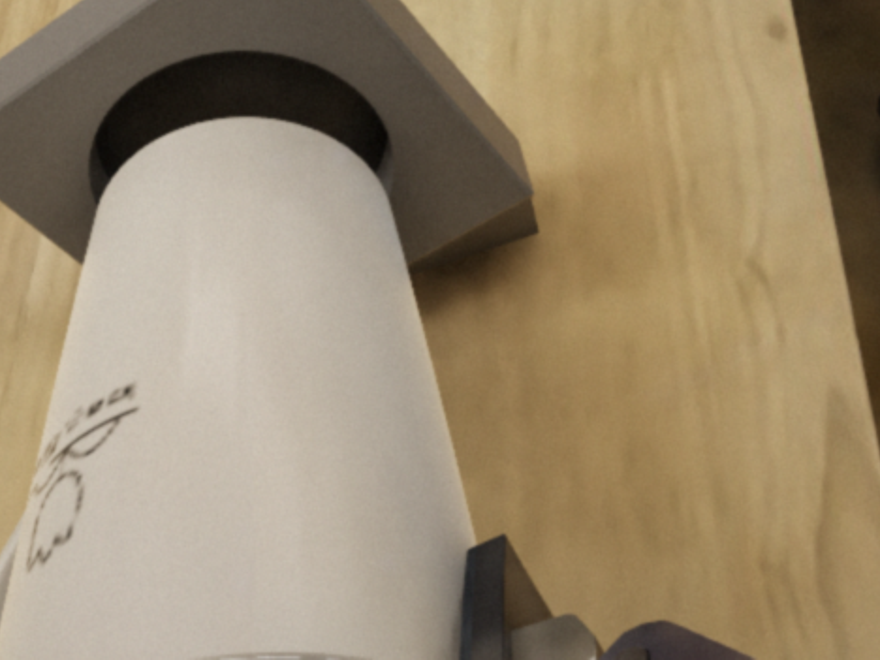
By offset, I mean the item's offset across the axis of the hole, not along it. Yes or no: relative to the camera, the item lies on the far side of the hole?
Yes
